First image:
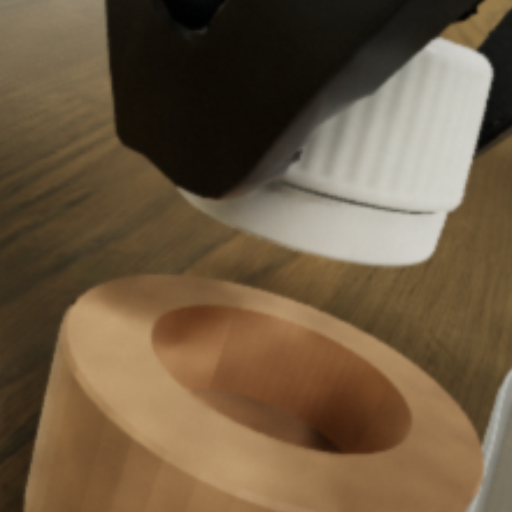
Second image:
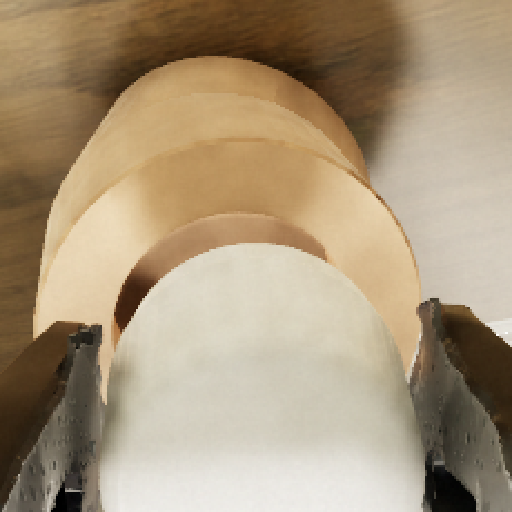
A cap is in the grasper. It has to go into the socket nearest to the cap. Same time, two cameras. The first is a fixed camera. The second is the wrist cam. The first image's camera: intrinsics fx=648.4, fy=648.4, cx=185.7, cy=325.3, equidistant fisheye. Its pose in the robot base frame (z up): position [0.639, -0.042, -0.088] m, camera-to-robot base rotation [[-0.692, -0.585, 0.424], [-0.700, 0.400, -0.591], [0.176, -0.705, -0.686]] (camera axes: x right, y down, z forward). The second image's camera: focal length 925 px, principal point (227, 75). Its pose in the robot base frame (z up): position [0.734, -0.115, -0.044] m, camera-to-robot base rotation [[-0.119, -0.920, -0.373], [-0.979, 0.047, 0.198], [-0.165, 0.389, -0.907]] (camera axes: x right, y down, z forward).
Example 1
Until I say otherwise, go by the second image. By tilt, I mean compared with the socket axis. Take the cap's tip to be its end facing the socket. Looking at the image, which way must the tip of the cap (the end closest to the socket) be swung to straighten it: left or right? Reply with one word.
left
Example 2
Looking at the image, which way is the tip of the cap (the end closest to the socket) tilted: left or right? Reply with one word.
right
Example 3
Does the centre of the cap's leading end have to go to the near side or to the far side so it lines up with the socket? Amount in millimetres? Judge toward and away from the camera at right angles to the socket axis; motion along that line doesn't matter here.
far side, 5 mm
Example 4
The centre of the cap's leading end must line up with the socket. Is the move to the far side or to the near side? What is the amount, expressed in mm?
far side, 5 mm
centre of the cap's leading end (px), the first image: (306, 208)
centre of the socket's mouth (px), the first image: (285, 369)
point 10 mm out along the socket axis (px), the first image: (316, 290)
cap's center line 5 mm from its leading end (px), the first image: (318, 165)
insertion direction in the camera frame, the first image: [-0.28, 0.88, 0.39]
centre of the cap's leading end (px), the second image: (254, 364)
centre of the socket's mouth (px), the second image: (234, 327)
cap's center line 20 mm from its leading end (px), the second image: (262, 481)
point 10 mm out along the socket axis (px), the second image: (246, 367)
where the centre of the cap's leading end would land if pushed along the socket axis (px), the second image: (231, 294)
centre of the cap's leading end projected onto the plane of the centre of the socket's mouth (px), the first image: (254, 349)
